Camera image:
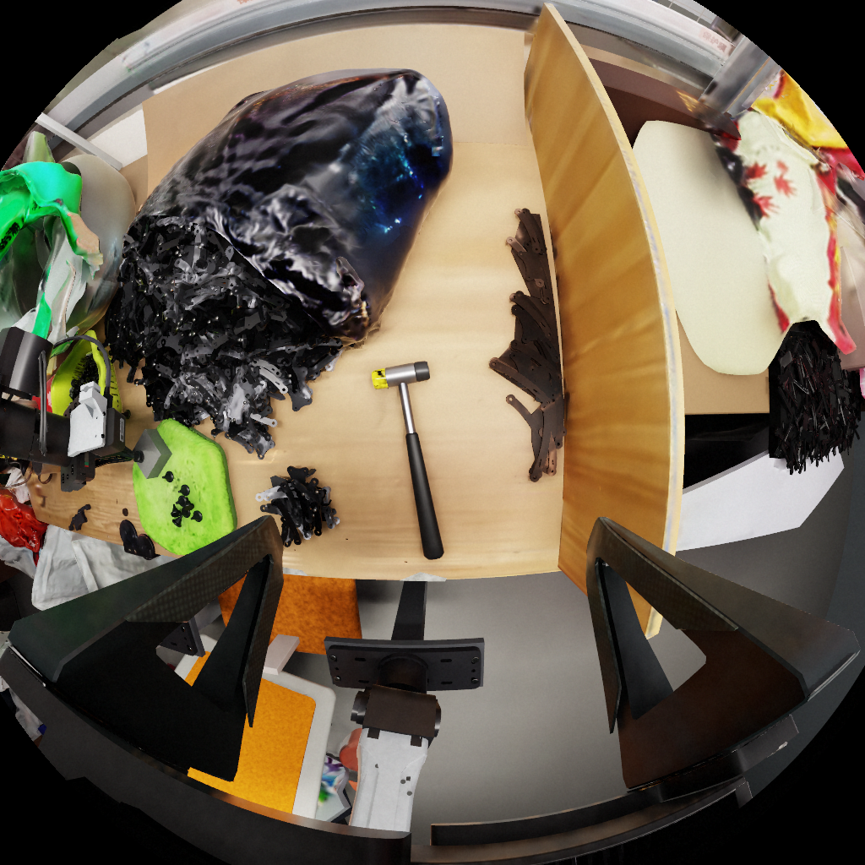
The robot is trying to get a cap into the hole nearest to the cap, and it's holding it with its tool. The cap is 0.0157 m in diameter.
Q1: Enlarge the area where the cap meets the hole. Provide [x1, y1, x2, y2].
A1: [90, 400, 190, 500]
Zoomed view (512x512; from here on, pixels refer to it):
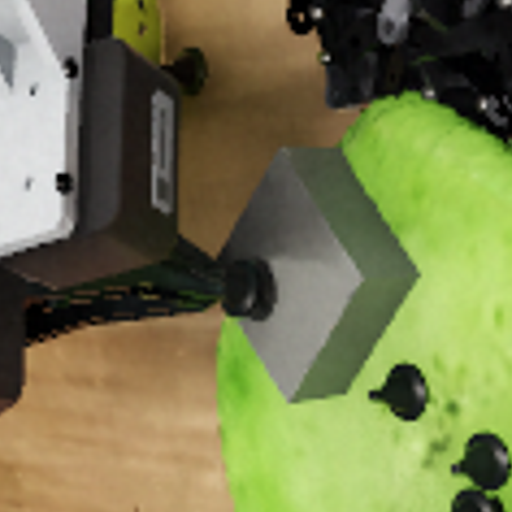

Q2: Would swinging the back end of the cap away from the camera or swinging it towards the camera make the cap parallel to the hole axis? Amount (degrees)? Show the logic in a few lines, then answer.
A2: Leading end at [244, 290]
10 mm back along its center line: [220, 281]
If it were straight, that would be at [219, 293]
The difference has a component of 1.2 px towards the camera
At about 2.2 px/mm, that's 1.2 / 2.2 = 0.5 mm
Its back end leans asin(0.5 / 10) = 3° that way, so its leading end points away from the camera
=> Away, 3°

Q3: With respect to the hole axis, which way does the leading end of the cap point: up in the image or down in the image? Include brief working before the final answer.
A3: Leading end at [244, 290]
10 mm back along its center line: [220, 281]
If it were straight, that would be at [219, 293]
The difference has a component of 11.1 px up in the image
At about 3.9 px/mm, that's 11.1 / 3.9 = 2.8 mm
Its back end leans asin(2.8 / 10) = 16° that way, so its leading end points down in the image
=> Down

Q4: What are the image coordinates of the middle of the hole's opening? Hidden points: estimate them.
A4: [257, 289]

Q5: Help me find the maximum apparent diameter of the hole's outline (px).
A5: 66 px

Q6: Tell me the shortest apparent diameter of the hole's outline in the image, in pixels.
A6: 38 px

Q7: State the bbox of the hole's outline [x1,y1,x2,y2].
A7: [237, 256, 276, 322]

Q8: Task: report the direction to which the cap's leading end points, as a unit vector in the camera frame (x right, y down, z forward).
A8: [-0.02, 0.29, 0.96]

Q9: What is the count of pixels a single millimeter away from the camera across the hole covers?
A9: 2.2

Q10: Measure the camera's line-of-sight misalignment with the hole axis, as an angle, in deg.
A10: 49°

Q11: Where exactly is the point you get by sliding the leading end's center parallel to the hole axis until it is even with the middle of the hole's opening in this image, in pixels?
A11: [256, 289]

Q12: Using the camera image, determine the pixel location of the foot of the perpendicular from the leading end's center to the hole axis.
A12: [245, 290]
